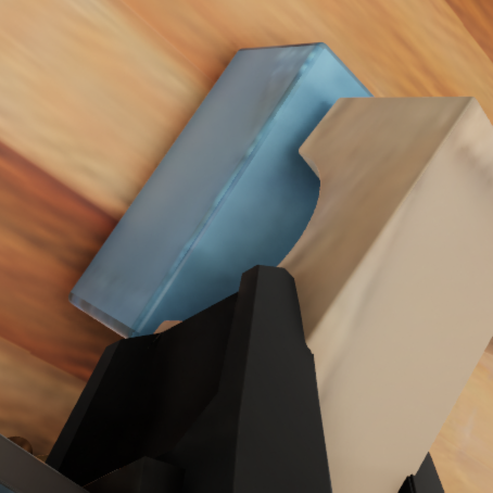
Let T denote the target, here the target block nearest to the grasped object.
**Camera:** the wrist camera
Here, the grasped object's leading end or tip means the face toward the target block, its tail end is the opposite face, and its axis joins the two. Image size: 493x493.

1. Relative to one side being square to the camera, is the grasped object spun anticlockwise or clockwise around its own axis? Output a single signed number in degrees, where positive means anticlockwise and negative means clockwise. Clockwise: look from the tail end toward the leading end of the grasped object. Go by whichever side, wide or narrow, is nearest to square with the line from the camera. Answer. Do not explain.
-22
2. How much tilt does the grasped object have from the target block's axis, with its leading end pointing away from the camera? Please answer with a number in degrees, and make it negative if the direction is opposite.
-1
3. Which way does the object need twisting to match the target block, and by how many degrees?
Counterclockwise, 7°
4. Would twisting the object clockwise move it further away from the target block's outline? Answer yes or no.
Yes
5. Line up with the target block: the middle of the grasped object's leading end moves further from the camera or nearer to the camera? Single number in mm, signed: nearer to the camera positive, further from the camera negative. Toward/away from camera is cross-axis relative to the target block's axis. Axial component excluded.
-1.2
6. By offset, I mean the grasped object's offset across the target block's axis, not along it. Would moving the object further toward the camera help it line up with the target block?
No
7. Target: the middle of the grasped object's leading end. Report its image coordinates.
x=279, y=291
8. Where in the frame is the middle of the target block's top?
x=288, y=223
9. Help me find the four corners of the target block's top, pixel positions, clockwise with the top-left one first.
x=324, y=35, x=414, y=135, x=250, y=417, x=121, y=339
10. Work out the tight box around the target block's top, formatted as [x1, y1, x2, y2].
[121, 35, 414, 417]
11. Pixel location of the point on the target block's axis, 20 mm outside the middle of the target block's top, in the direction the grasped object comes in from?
x=363, y=242
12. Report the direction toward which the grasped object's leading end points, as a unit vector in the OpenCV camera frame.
[-0.65, -0.04, 0.76]
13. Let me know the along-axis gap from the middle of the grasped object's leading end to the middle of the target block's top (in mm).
5.1 mm
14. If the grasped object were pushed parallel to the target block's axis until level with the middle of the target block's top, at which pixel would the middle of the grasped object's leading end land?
x=262, y=285
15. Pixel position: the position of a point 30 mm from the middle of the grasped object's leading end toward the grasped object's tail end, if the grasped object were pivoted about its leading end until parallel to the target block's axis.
x=406, y=340
